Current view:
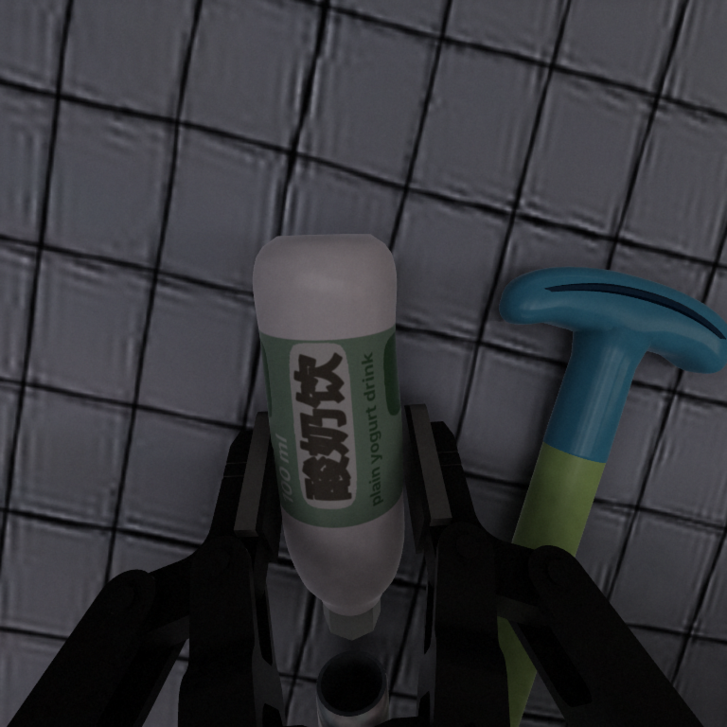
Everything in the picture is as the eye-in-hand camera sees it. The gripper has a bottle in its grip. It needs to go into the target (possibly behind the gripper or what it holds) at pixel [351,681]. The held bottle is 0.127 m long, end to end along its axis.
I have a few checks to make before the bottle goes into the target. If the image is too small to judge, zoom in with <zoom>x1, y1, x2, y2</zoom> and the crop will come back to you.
<zoom>90, 317, 500, 727</zoom>
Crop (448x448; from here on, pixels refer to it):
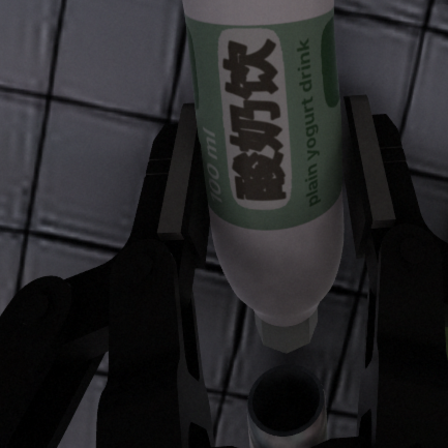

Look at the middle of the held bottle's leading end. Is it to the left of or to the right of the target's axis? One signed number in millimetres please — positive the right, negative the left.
+2

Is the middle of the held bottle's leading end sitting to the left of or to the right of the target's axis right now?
Right
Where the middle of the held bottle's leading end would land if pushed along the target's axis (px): [291, 384]

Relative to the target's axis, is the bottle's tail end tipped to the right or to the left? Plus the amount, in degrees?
0°
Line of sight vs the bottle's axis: 39°
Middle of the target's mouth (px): [286, 397]
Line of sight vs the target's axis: 44°
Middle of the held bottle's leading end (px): [286, 322]
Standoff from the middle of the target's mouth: 22 mm

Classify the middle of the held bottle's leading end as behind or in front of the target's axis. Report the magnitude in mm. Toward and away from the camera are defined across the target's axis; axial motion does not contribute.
4 mm behind

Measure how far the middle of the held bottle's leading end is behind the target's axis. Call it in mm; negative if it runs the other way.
+4

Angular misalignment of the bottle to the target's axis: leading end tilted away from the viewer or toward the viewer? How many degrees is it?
12° away

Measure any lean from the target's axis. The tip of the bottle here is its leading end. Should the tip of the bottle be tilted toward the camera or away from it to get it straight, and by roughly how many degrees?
Toward the camera, 12°
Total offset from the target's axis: 5 mm
